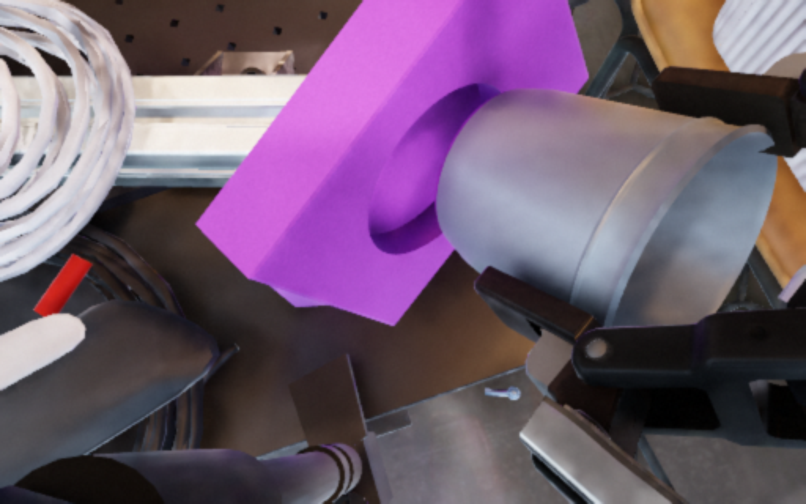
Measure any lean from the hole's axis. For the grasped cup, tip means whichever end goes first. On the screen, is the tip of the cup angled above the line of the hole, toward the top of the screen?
No

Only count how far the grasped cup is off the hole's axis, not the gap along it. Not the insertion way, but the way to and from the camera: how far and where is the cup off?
8.3 mm too far from the camera

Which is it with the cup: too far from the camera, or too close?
Too far from the camera, 8.3 mm.

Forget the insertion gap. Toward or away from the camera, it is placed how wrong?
Too far away from the camera

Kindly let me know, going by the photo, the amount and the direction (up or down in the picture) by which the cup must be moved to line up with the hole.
Down, 11.0 mm

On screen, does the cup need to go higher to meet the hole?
No

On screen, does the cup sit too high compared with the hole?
Yes

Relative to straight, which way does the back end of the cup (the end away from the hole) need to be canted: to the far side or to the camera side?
Far side

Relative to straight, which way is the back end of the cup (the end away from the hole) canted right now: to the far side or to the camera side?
Camera side
